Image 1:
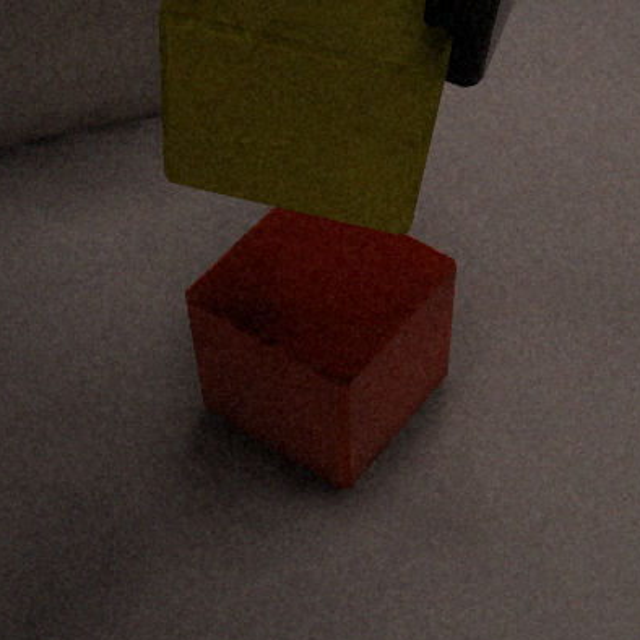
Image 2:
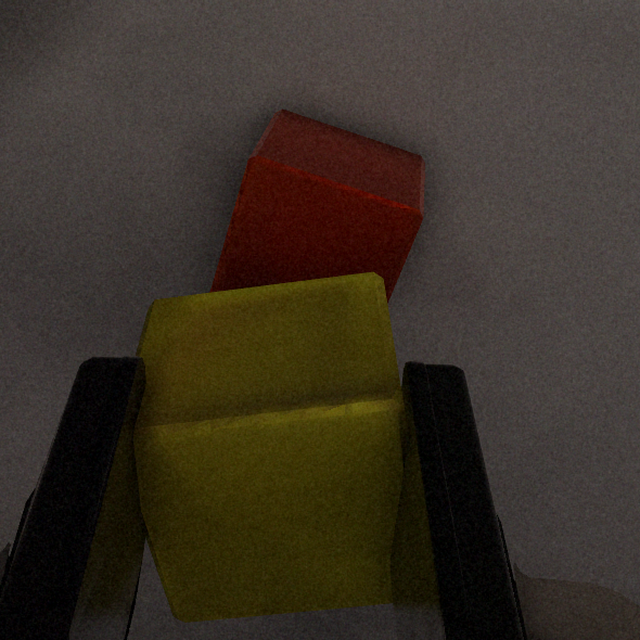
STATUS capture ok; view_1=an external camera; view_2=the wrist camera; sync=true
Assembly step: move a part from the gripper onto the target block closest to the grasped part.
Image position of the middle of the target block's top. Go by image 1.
[322, 275]
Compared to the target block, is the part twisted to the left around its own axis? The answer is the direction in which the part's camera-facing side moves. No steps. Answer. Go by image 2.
Yes
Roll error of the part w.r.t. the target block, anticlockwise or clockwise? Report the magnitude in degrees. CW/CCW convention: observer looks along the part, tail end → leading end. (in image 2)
24.9° anticlockwise
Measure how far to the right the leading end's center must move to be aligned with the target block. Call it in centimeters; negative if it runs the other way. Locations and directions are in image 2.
-0.07
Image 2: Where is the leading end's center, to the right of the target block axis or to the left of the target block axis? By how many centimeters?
0.07 cm right
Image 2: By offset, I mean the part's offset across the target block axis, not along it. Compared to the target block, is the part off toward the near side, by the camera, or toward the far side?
Toward the far side, 2.1 mm.
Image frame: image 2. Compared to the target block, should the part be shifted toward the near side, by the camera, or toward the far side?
Toward the near side, 2.1 mm.
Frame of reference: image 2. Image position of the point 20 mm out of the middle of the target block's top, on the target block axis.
[293, 321]
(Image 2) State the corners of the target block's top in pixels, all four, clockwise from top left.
[247, 153], [426, 213], [365, 362], [204, 308]
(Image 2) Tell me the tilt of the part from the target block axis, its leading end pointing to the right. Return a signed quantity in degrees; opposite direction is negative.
-8.4
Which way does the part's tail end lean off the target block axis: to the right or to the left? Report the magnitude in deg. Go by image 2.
8.4° right
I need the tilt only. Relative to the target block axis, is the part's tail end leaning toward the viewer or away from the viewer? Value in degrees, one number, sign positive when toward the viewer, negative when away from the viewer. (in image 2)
-1.2
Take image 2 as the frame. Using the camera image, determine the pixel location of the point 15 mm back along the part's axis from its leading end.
[280, 449]
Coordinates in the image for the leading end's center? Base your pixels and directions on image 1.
[310, 121]
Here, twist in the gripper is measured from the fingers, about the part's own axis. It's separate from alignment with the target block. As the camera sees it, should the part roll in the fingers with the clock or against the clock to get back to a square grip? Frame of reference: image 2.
with the clock
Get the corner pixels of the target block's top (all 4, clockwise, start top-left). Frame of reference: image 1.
[178, 293], [301, 174], [461, 258], [345, 389]
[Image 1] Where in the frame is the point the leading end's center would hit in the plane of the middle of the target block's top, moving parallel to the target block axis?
[318, 286]
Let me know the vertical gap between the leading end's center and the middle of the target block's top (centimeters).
3.21
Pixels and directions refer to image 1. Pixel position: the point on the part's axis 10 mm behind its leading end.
[316, 65]
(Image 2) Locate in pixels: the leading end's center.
[281, 378]
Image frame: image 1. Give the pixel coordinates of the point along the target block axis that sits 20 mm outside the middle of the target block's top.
[318, 177]
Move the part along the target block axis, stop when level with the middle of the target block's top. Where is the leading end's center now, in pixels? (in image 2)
[310, 275]
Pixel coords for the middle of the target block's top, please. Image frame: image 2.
[310, 263]
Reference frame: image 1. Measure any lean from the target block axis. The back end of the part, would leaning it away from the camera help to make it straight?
Yes
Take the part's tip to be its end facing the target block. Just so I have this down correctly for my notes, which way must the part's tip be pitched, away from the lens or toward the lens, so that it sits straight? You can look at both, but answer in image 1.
Toward
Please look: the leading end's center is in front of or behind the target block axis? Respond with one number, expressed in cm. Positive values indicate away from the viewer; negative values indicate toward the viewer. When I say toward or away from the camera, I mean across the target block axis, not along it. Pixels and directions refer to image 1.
-0.21
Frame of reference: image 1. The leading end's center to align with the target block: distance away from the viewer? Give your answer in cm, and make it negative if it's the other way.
0.21
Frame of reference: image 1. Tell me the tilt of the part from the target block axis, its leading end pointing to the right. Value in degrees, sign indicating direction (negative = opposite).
-6.1
